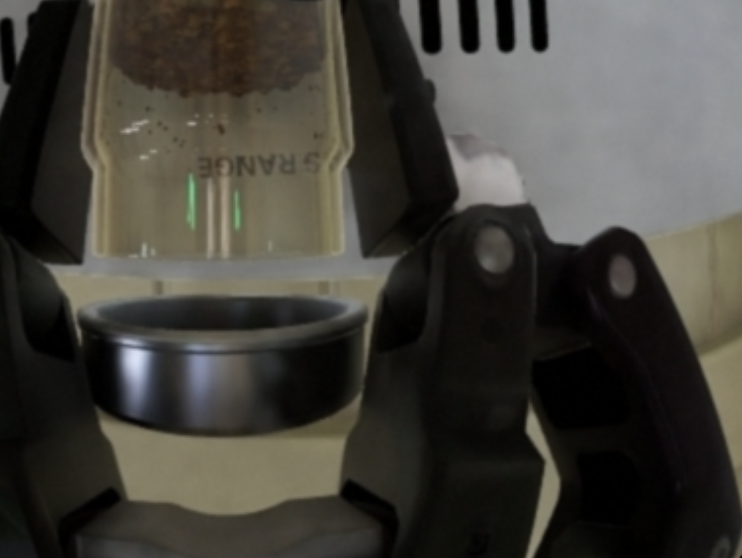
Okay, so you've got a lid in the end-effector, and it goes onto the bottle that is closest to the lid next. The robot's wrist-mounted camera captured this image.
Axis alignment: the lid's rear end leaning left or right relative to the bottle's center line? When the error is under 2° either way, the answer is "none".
none
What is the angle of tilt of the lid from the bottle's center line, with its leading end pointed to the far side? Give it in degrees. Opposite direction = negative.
1
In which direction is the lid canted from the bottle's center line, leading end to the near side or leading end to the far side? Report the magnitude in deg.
1° to the far side
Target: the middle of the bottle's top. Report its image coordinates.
(218, 256)
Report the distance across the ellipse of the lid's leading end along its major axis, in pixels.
292
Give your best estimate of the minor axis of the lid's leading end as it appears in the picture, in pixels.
39
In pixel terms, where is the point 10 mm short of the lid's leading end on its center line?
(223, 366)
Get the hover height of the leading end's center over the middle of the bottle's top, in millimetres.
8.4
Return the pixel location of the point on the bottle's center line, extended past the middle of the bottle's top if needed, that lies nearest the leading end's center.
(218, 309)
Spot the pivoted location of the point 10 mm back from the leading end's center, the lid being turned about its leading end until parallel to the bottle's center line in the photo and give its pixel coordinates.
(223, 366)
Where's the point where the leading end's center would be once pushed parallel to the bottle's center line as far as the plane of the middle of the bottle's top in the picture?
(221, 256)
